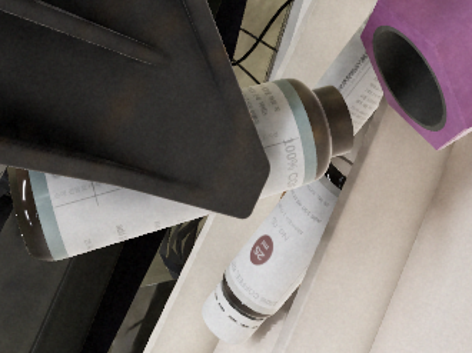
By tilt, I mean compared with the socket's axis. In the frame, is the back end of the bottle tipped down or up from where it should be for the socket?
up
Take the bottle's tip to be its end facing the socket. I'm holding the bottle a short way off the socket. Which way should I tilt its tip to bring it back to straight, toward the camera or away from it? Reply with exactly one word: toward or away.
toward
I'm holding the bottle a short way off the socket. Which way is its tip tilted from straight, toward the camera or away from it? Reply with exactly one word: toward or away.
away
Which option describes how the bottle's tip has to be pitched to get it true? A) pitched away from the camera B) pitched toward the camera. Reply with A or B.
B
